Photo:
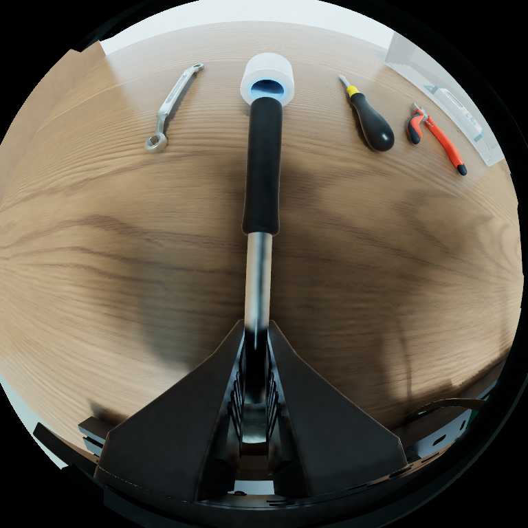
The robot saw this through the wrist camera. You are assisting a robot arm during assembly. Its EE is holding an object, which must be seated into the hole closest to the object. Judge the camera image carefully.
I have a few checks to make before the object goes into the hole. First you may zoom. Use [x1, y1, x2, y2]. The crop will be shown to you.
[190, 50, 340, 200]
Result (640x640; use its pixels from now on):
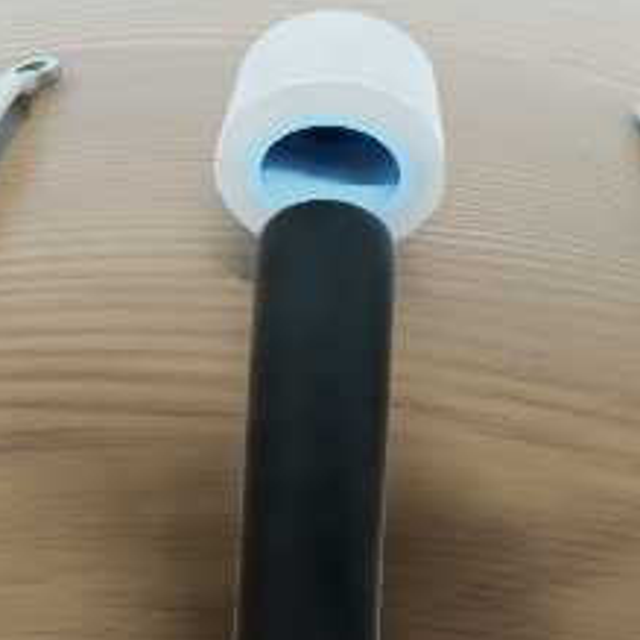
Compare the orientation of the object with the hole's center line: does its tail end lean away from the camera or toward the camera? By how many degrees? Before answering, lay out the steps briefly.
Leading end at [327, 230]
50 mm back along its center line: [311, 501]
If it were straight, that would be at [312, 477]
The difference has a component of 24.9 px away from the camera
At about 5.44 px/mm, that's 24.9 / 5.44 = 4.6 mm
Its tail end leans asin(4.6 / 50) = 5° that way, so its leading end points toward the camera
Answer: Away, 5°
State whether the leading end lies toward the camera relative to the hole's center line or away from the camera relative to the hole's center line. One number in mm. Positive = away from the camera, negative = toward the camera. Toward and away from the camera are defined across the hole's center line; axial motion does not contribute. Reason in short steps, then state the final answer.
Leading end at [327, 230], hole at [330, 173]
Gap along the axis ≈ 16.1 mm
Pushed straight in, it lands at [330, 178]
Its miss has a component of 5.4 px away from the camera
Scale that way ≈ 5.01 px/mm
Offset = 5.4 / 5.01 = 1.1 mm
Answer: +1.1
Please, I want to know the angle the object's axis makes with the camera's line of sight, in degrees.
39°
